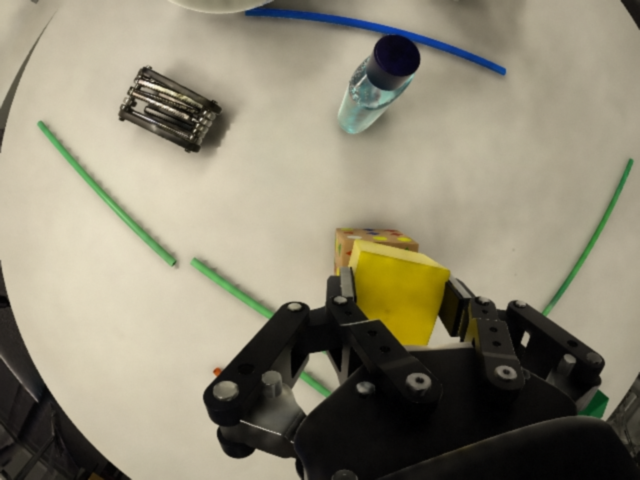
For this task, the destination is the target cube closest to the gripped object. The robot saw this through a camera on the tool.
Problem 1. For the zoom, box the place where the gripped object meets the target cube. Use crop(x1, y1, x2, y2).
crop(280, 200, 450, 370)
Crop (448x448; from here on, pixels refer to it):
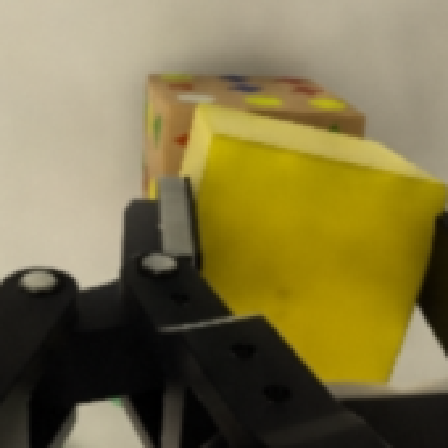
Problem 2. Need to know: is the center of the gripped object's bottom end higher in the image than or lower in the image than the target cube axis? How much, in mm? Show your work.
Leading end at (267, 214), target cube at (259, 210)
Gap along the axis ≈ 4.6 mm
Pushed straight on, it lands at (264, 209)
Its miss has a component of 1.2 px toward the top of the picture
Scale that way ≈ 3.62 px/mm
Offset = 1.2 / 3.62 = 0.3 mm
Final answer: higher, 0.3 mm
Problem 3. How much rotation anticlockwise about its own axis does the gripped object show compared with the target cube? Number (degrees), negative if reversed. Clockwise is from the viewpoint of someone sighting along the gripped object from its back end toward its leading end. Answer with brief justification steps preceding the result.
Across its leading end, its midline runs from (174, 194) to (356, 233)
Matched to the target cube, that would run from (172, 209) to (359, 219)
So it's rolled about 9° clockwise
Final answer: -9
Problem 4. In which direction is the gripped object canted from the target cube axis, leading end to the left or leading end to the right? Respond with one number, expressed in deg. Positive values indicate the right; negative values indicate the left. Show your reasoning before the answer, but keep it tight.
Leading end at (267, 214)
30 mm back along its center line: (287, 252)
If it were straight, that would be at (296, 259)
The difference has a component of 8.9 px to the left
At about 4.38 px/mm, that's 8.9 / 4.38 = 2.0 mm
Its back end leans asin(2.0 / 30) = 4° that way, so its leading end points to the right
Final answer: 4
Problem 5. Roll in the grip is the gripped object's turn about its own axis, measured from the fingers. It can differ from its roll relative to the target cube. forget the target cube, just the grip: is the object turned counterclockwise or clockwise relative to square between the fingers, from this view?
clockwise
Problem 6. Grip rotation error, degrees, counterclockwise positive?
-11°
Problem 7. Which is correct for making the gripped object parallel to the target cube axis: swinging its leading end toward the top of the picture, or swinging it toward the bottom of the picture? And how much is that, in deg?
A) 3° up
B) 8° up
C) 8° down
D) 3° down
A
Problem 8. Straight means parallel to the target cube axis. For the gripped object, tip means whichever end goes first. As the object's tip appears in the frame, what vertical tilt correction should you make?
Tip tilted up
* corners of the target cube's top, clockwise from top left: (165, 104), (368, 115), (340, 303), (149, 300)
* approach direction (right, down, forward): [-0.01, -0.19, 0.98]
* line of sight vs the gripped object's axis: 18°
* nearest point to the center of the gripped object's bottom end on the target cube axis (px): (262, 216)
